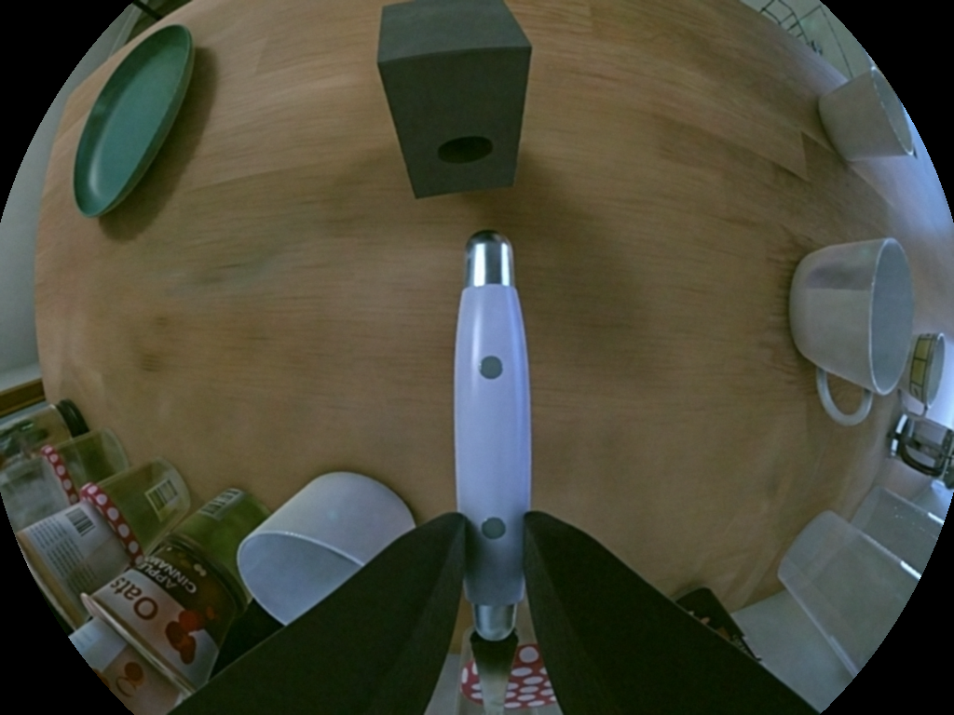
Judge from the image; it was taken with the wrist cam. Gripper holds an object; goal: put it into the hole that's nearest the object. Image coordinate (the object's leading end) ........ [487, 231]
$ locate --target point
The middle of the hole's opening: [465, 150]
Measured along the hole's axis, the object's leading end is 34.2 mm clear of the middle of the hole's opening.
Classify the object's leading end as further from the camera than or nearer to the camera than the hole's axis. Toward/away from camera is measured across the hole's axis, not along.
Nearer
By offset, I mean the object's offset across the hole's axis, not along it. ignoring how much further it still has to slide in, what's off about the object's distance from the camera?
it's too close
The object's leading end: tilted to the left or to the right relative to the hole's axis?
Right
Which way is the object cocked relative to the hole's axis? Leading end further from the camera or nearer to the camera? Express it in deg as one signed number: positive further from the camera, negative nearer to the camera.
4
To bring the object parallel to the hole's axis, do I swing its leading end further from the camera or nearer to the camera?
Nearer
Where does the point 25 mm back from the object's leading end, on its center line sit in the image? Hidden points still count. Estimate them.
[490, 319]
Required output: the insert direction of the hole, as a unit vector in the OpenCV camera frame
[-0.15, -0.98, 0.16]
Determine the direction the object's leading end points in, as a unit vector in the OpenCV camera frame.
[-0.01, -0.98, 0.21]
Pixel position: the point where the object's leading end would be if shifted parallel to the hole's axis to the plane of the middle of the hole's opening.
[469, 143]
